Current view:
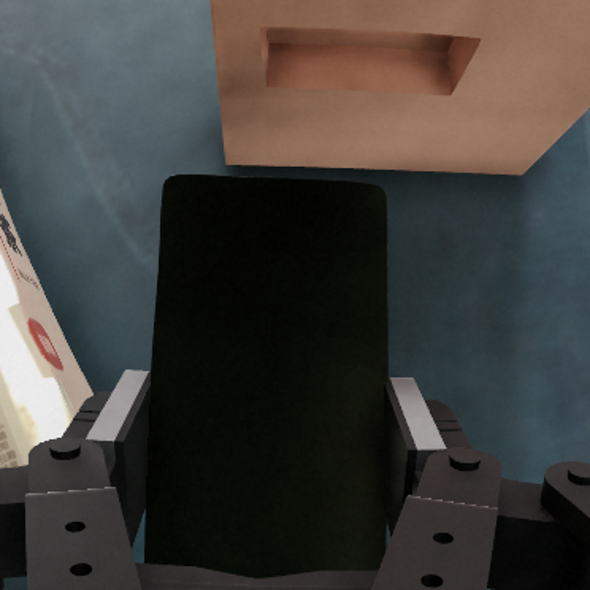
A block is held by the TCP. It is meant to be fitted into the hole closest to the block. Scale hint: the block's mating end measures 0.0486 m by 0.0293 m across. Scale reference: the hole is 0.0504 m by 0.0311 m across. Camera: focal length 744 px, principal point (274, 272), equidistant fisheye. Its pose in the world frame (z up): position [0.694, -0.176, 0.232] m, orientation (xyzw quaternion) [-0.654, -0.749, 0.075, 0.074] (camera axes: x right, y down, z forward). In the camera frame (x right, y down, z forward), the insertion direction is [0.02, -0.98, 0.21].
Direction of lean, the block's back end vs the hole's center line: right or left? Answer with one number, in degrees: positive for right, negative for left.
0

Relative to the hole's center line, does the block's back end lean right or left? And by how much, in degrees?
0°

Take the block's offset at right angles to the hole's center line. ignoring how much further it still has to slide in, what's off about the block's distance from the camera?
it's too far

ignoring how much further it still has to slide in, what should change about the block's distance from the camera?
make it closer

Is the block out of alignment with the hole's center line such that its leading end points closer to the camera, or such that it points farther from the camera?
Farther

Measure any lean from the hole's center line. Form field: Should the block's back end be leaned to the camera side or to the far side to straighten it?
The back end should be leaned 2° to the far side.

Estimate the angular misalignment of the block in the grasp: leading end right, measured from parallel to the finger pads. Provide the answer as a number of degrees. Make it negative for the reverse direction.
0

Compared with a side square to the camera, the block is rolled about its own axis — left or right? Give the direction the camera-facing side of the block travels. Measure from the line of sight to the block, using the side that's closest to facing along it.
Right

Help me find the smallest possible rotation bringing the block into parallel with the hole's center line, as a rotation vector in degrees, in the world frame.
[0, 2, 1]

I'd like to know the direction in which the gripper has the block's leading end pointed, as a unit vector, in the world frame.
[-0.99, -0.11, -0.04]

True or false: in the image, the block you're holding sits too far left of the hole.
True

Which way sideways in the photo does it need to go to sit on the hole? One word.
right

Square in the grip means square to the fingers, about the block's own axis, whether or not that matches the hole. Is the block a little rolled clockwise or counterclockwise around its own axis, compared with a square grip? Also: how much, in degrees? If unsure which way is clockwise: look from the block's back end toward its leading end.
Clockwise, 5°

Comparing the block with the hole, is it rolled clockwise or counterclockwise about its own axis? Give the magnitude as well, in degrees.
Clockwise, 3°

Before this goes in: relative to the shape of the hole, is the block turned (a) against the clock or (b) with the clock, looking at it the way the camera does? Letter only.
b
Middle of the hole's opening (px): (364, 62)
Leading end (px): (271, 198)
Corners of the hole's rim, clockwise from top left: (260, 25), (483, 38), (450, 96), (258, 87)
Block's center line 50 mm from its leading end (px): (265, 417)
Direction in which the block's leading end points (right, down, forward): [0.03, -0.97, 0.25]
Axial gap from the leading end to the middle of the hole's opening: 32.8 mm
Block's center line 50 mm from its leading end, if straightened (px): (267, 417)
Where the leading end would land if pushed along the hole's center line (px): (274, 72)
